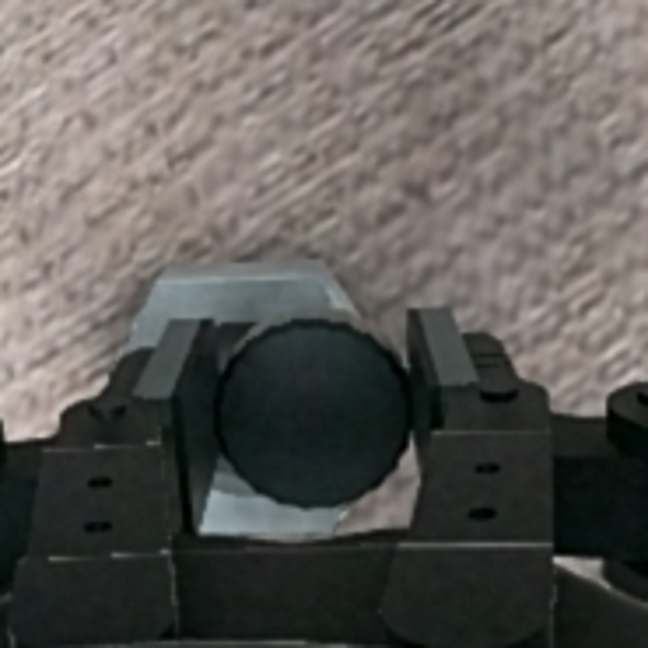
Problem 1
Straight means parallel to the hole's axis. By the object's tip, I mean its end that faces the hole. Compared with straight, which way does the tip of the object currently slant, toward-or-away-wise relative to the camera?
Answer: Away from the camera

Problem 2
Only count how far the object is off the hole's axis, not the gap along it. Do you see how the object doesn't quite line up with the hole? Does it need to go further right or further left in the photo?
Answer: It needs to go further left.

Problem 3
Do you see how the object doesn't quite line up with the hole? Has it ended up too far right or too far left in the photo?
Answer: It's ended up too far right.

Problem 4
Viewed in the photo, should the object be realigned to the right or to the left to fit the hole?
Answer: Left

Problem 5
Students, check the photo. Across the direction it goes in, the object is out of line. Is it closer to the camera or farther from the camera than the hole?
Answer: Closer
